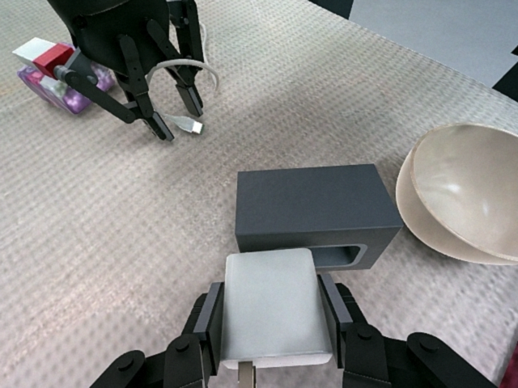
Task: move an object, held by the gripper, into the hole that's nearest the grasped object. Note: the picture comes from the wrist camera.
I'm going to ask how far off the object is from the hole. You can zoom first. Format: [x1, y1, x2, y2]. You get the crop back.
[130, 98, 420, 388]
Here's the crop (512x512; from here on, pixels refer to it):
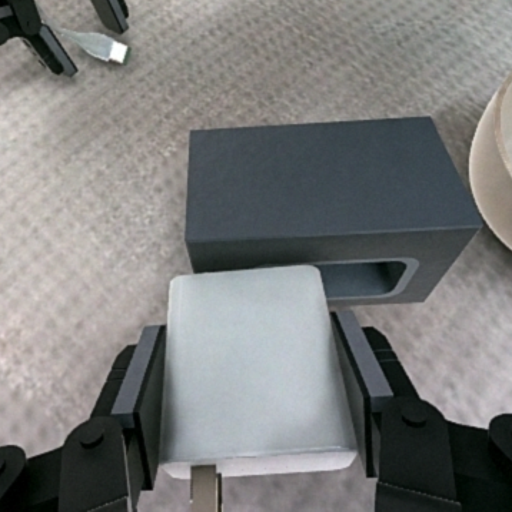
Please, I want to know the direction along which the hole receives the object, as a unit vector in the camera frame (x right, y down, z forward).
[-0.02, -0.77, 0.64]
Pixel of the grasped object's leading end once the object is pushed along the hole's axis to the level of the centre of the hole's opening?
[245, 277]
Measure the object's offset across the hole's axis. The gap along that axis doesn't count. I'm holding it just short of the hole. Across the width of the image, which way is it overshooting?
To the left.
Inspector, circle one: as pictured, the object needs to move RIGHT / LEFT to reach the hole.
Right
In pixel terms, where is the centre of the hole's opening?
[329, 282]
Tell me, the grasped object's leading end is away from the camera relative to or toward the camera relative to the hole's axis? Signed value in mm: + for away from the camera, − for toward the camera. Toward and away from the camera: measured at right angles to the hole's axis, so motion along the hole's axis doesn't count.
-10.9
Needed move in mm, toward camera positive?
-10.9 mm
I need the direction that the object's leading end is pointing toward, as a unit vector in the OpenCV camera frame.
[-0.04, -0.72, 0.70]
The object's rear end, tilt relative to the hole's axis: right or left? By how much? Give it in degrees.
Right, 1.4 degrees
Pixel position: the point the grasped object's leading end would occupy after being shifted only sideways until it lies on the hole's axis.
[331, 294]
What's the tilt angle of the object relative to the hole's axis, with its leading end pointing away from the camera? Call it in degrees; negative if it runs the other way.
4.0
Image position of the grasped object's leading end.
[245, 289]
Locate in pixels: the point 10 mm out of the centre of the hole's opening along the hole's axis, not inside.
[334, 309]
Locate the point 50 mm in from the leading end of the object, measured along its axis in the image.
[258, 463]
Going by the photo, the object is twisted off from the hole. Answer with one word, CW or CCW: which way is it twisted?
CCW
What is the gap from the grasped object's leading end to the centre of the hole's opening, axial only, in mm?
4.5 mm
